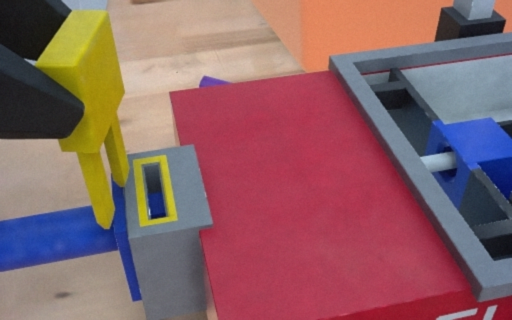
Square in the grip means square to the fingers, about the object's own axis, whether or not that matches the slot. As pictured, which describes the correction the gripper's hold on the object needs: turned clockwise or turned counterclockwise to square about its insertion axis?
It needs to be turned counterclockwise.

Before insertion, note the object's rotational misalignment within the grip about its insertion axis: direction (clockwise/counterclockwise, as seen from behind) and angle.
Clockwise, 13°

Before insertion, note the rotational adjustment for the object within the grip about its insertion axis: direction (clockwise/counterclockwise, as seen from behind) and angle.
Counterclockwise, 13°

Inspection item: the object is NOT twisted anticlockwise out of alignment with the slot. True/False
True

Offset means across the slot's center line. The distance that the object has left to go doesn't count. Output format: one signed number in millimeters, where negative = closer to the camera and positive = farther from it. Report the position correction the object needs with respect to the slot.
5.2

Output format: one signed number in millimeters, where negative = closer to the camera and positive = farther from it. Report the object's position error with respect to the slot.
-5.2

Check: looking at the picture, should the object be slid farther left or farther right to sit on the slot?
Farther right

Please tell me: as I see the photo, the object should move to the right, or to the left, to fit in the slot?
To the right
